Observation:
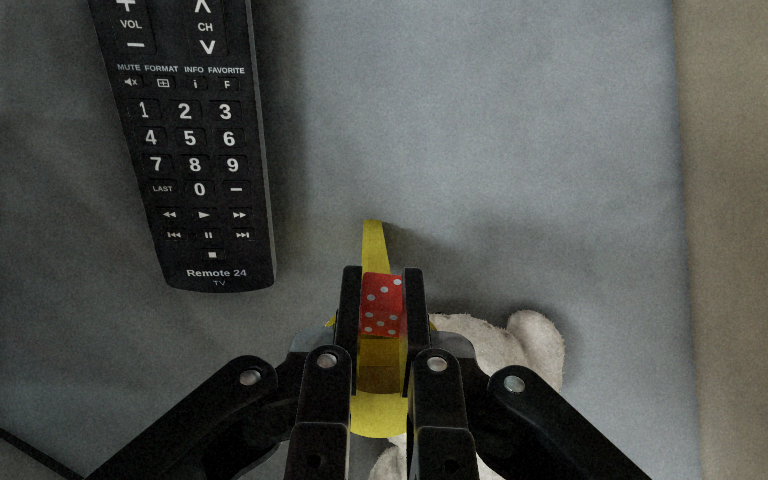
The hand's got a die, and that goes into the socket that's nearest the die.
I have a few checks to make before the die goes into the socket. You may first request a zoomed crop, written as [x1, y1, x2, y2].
[330, 260, 460, 390]
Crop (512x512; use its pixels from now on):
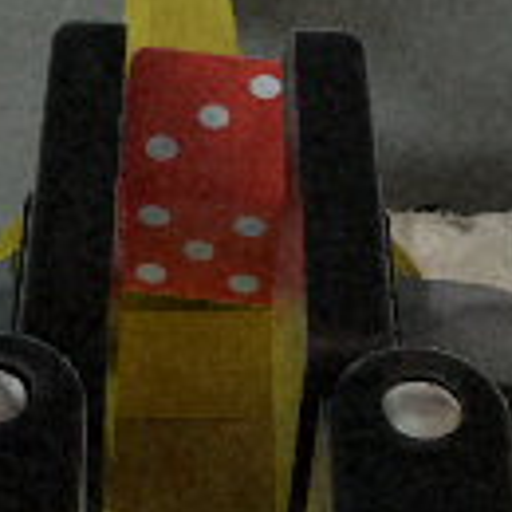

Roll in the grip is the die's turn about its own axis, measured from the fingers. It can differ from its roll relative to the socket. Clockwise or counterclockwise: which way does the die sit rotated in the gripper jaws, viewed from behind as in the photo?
Clockwise

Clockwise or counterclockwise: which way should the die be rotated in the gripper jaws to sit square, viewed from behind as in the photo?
Counterclockwise

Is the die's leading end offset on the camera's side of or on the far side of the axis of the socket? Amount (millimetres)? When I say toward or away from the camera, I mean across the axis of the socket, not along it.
2.3 mm to the far side

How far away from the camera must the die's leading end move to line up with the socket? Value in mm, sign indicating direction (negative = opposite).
-2.3

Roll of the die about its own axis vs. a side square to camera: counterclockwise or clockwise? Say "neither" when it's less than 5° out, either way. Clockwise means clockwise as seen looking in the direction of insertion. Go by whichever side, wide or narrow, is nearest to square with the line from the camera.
neither

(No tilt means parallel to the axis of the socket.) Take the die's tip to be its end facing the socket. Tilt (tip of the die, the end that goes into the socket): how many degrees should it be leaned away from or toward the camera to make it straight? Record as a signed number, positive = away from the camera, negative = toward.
-8°

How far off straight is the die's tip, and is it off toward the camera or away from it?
8°, away from the camera

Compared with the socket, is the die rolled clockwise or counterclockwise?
Clockwise

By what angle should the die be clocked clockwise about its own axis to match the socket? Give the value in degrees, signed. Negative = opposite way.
-9
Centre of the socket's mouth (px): (201, 325)
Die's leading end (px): (205, 232)
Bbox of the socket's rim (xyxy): [86, 242, 326, 418]
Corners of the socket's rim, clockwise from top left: (86, 243), (303, 242), (326, 414), (88, 418)
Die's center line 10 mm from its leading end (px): (210, 160)
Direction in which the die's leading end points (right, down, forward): [-0.05, 0.72, 0.69]
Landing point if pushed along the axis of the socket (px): (200, 305)
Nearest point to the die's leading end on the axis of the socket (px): (206, 251)
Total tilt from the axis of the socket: 8°
